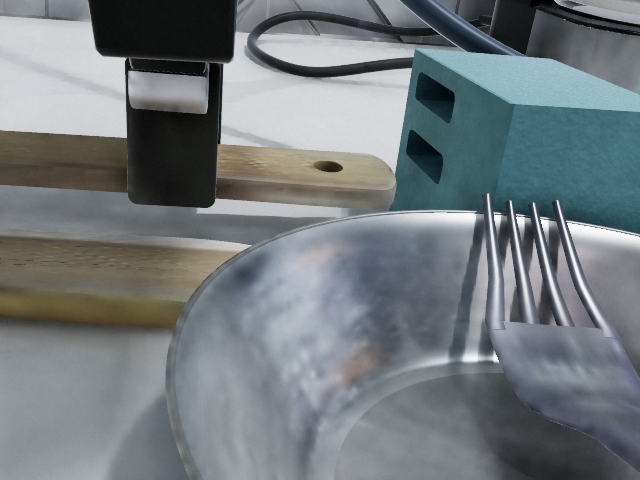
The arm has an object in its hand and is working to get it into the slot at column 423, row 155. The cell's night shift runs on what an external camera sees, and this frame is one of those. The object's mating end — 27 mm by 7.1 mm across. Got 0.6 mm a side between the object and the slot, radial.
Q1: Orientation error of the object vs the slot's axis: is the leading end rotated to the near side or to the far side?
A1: Near side

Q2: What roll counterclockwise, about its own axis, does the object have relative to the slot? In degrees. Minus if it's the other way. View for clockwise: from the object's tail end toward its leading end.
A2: -4

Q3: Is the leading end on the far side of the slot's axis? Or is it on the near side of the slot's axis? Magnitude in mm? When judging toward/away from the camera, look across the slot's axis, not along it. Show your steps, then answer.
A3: Leading end at (393,181), slot at (423,155)
Gap along the axis ≈ 7.7 mm
Pushed straight in, it lands at (418,182)
Its miss has a component of 3.3 px to the far side
Scale that way ≈ 1.31 px/mm
Offset = 3.3 / 1.31 = 2.5 mm
Answer: Far side, 2.5 mm

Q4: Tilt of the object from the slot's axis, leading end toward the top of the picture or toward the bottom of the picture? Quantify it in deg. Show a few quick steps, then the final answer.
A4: Leading end at (393,181)
50 mm back along its center line: (214,171)
If it were straight, that would be at (215,175)
The difference has a component of 4.1 px toward the top of the picture
At about 3.73 px/mm, that's 4.1 / 3.73 = 1.1 mm
Its tail end leans asin(1.1 / 50) = 1° that way, so its leading end points toward the bottom of the picture
Answer: Down, 1 deg

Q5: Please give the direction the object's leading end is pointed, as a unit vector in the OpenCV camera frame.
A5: [0.99, 0.04, 0.16]

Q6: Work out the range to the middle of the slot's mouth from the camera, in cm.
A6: 21.3 cm
